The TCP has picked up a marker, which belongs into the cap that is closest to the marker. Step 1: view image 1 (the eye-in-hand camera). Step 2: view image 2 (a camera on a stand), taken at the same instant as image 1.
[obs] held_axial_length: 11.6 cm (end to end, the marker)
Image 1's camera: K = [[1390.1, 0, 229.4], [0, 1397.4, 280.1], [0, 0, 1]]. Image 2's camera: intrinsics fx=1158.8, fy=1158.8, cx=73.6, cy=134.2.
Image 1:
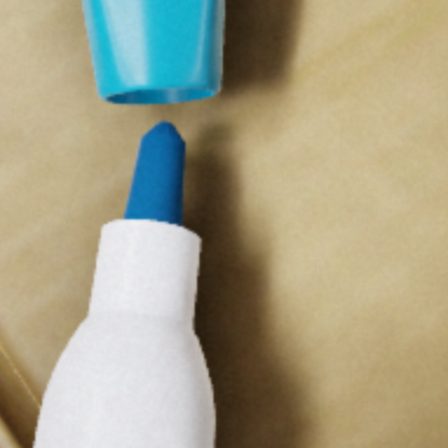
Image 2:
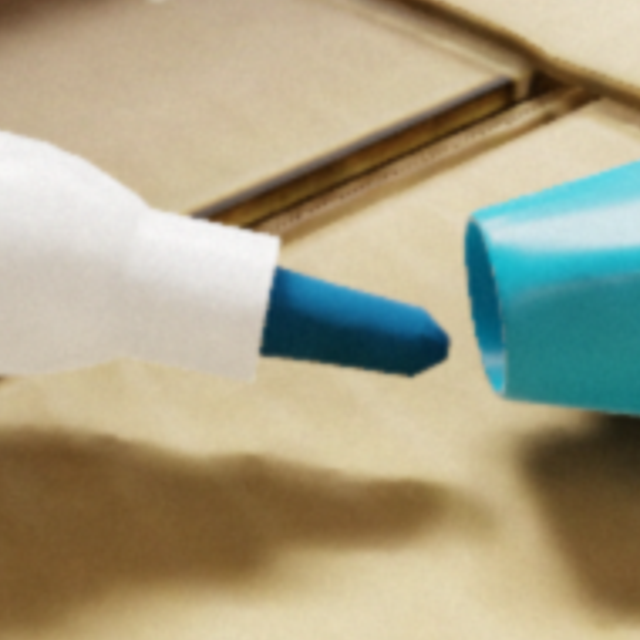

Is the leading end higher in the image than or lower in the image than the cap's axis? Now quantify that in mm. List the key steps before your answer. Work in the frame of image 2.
Leading end at (448, 348), cap at (484, 305)
Gap along the axis ≈ 2.5 mm
Pushed straight in, it lands at (487, 344)
Its miss has a component of 40.0 px down in the image
Scale that way ≈ 15.63 px/mm
Offset = 40.0 / 15.63 = 2.6 mm
Answer: Lower, 2.6 mm
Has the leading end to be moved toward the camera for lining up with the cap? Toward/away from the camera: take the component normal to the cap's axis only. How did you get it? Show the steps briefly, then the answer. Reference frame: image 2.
Image 2: leading end at (448, 348), cap at (484, 305)
Image 1: leading end at (165, 124), cap at (160, 96)
Let g be the gap along the axis, d the offset away from image 2's camera, and s the offset downward in image 2
s ≈ 2.6 mm
In image 2 it looks 2.7 mm out along the axis: 0.99 g + 0.16 d = 2.7
In image 1 it looks 0.4 mm across the axis (right is positive): -0.81 d + 0.59 s = 0.4
Solving: g = 2.5 mm, d = 1.4 mm
Answer: Yes
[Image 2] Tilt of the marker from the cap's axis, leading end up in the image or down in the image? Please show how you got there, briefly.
Leading end at (448, 348)
20 mm back along its center line: (152, 286)
If it were straight, that would be at (148, 377)
The difference has a component of 90.4 px up in the image
At about 14.66 px/mm, that's 90.4 / 14.66 = 6.2 mm
Its tail end leans asin(6.2 / 20) = 18° that way, so its leading end points down in the image
Answer: Down
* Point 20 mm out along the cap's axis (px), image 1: (172, 294)
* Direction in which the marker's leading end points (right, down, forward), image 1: [0.11, -0.96, 0.26]
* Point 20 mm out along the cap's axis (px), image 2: (178, 336)
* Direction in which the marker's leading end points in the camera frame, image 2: [0.96, 0.18, -0.21]
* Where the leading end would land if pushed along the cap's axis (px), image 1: (163, 99)
